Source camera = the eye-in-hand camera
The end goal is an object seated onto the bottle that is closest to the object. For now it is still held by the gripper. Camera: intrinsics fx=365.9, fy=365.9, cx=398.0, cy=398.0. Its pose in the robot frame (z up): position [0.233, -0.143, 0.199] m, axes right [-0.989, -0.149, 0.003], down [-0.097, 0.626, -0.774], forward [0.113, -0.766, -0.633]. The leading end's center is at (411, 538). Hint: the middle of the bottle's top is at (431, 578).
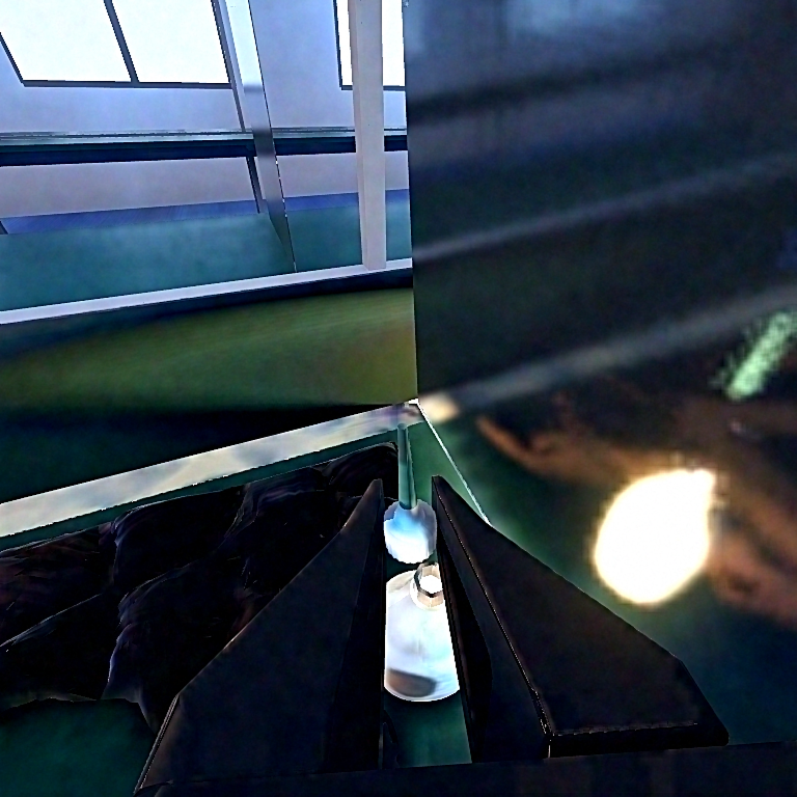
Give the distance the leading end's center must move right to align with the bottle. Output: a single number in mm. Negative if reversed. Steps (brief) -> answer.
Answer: Leading end at (411, 538), bottle at (431, 578)
Gap along the axis ≈ 20.5 mm
Pushed straight on, it lands at (409, 570)
Its miss has a component of 23.1 px left
Scale that way ≈ 2.96 px/mm
Offset = 23.1 / 2.96 = 7.8 mm
Final answer: 7.8

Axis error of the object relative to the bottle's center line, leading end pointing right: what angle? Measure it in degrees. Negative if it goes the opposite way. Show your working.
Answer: Leading end at (411, 538)
30 mm back along its center line: (405, 474)
If it were straight, that would be at (414, 476)
The difference has a component of 8.3 px left
At about 3.9 px/mm, that's 8.3 / 3.9 = 2.1 mm
Its top leans asin(2.1 / 30) = 4° that way, so its leading end points right
Final answer: 4

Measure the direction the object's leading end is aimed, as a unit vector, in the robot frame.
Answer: [-0.07, 0.01, -1.00]

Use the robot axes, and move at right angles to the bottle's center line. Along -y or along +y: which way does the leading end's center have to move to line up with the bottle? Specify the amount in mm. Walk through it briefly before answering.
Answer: Move right ≈ 7.8 mm, along [-1.00, -0.01, 0.00]
Move to the far side ≈ -1.8 mm, along [0.01, -1.00, 0.00]
y: 7.8 × -0.01 + -1.8 × -1.0 = 1.7 mm
Final answer: 1.7 mm +y

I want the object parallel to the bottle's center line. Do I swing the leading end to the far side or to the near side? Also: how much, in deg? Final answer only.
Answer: 1 degree to the far side

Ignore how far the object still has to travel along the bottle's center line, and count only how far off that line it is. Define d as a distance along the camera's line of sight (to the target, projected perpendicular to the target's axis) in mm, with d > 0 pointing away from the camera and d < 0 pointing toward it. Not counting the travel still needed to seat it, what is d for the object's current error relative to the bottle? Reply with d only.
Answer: 1.8
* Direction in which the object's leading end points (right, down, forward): [0.06, 0.79, 0.61]
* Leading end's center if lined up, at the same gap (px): (436, 547)
